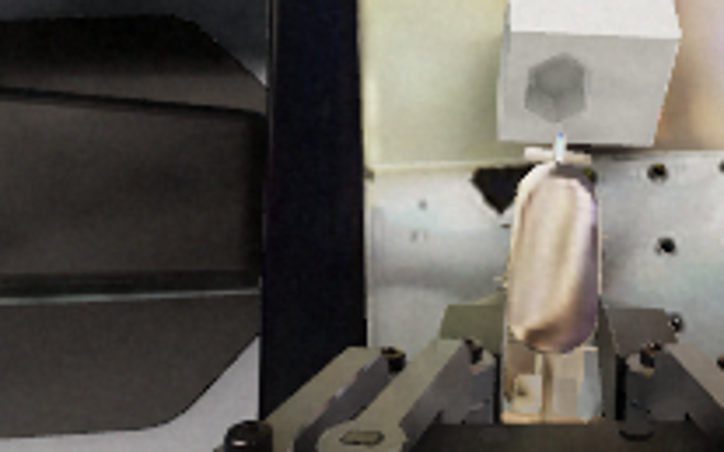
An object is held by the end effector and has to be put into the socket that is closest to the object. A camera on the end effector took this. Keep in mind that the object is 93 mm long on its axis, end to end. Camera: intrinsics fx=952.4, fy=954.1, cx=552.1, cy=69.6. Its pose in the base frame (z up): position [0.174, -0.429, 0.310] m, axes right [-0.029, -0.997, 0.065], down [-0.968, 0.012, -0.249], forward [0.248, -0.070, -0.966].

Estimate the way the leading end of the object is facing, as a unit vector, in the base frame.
[0.84, -0.10, -0.53]
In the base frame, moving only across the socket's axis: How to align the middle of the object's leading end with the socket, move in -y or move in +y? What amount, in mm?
-y, 1.7 mm
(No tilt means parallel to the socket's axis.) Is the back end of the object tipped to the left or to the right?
left
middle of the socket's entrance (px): (558, 89)
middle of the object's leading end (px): (556, 149)
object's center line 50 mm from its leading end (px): (548, 302)
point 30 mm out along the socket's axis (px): (565, 165)
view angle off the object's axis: 48°
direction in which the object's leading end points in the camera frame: [0.04, -0.68, 0.73]
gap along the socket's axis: 20.4 mm
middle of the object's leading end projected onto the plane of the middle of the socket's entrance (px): (551, 98)
